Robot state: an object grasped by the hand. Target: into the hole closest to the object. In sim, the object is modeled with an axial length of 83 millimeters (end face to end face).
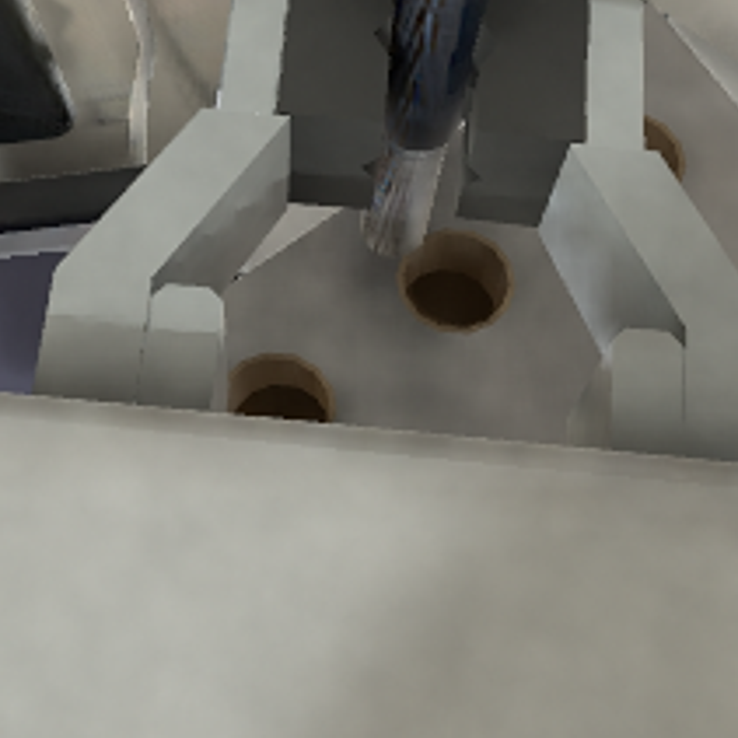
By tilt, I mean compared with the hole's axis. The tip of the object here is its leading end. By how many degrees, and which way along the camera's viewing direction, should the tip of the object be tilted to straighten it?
8° away from the camera
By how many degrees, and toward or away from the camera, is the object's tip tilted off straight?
8 degrees, toward the camera.
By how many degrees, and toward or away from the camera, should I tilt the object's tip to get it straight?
8 degrees, away from the camera.
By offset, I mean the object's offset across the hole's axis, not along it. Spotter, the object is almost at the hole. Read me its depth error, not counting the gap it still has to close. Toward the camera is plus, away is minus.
-2.9 mm
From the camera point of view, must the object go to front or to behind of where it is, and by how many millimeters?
To front, 2.9 mm
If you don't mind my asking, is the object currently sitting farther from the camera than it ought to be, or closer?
farther
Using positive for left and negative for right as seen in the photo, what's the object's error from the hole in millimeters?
+8.8 mm
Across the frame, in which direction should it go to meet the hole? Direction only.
right
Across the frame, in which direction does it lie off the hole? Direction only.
left
